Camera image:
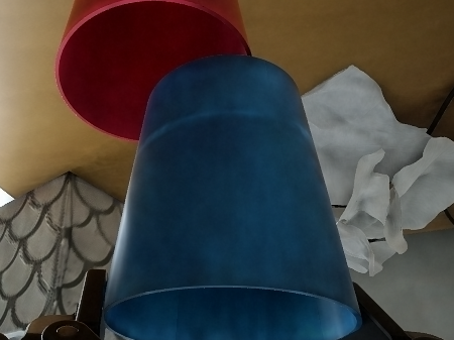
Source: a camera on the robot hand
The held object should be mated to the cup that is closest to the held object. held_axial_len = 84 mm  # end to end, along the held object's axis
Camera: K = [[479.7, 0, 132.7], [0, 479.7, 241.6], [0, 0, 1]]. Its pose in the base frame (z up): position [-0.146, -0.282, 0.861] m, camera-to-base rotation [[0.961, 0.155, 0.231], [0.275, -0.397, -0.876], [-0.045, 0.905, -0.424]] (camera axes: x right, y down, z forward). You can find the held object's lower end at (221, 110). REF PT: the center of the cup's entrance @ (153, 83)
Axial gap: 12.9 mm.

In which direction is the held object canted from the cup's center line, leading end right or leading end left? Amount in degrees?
right, 1°

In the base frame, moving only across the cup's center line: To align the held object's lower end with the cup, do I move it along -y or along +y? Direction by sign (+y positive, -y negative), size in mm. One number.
-7.9

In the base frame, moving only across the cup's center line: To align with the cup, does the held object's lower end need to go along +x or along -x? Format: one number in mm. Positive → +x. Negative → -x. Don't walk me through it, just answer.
-24.9

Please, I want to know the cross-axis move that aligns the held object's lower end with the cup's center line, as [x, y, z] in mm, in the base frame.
[-24.9, -7.9, 0.0]

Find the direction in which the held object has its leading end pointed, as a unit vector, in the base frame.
[0.02, 0.02, -1.00]

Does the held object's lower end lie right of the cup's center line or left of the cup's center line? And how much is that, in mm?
right, 26.0 mm

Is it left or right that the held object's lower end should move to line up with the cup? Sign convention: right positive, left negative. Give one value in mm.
-26.0

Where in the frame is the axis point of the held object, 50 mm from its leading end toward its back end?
(223, 229)

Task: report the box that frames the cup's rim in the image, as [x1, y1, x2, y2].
[59, 1, 249, 141]

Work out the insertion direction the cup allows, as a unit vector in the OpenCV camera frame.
[0.04, -0.90, 0.42]

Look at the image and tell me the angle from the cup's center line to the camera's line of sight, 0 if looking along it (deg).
47°

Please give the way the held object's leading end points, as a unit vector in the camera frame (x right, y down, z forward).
[0.06, -0.91, 0.41]

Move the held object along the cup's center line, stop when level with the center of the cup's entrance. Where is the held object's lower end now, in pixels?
(220, 84)

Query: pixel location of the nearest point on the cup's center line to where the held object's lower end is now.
(152, 109)
